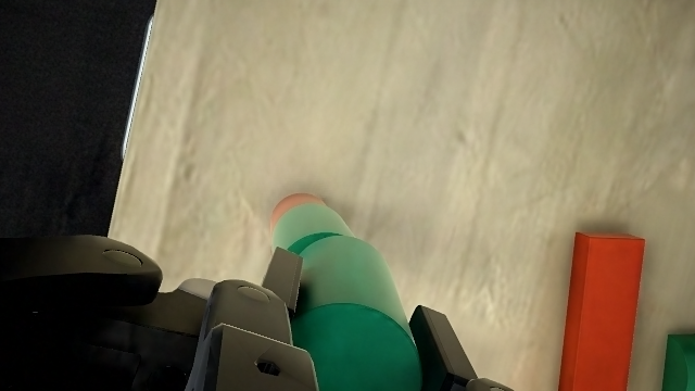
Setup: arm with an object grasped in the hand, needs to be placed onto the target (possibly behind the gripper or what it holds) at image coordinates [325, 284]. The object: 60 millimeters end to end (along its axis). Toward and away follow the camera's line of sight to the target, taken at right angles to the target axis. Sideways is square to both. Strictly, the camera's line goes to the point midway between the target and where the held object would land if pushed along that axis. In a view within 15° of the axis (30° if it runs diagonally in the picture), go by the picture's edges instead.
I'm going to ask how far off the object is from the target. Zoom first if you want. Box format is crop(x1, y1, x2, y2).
crop(240, 171, 460, 391)
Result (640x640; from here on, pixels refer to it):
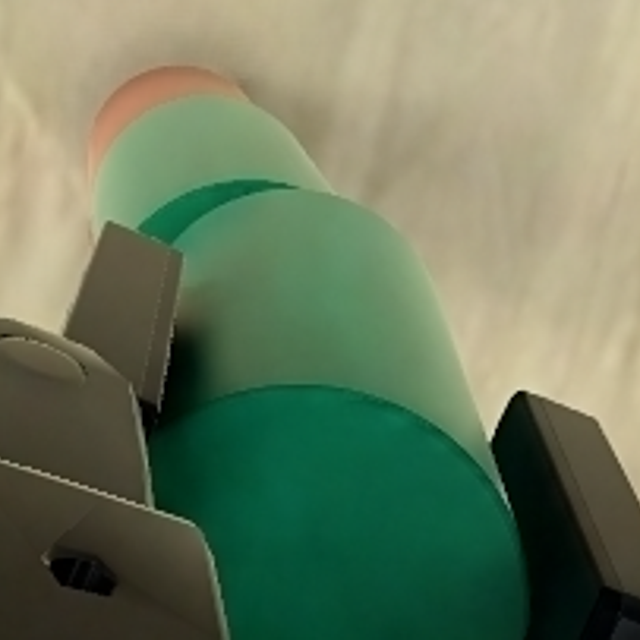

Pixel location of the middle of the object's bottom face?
(290, 336)

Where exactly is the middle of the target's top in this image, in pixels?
(247, 329)

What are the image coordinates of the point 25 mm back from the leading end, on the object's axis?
(293, 424)

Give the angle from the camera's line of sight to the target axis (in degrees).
17

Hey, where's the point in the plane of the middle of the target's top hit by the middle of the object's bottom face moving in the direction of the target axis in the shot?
(288, 331)

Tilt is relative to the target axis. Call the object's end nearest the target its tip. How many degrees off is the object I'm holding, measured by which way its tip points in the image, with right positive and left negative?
6°

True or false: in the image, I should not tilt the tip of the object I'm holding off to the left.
False

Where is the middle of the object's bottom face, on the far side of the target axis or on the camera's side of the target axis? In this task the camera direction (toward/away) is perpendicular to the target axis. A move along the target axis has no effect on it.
Far side

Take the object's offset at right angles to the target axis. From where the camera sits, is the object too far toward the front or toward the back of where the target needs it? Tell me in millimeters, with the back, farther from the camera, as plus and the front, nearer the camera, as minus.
+2 mm
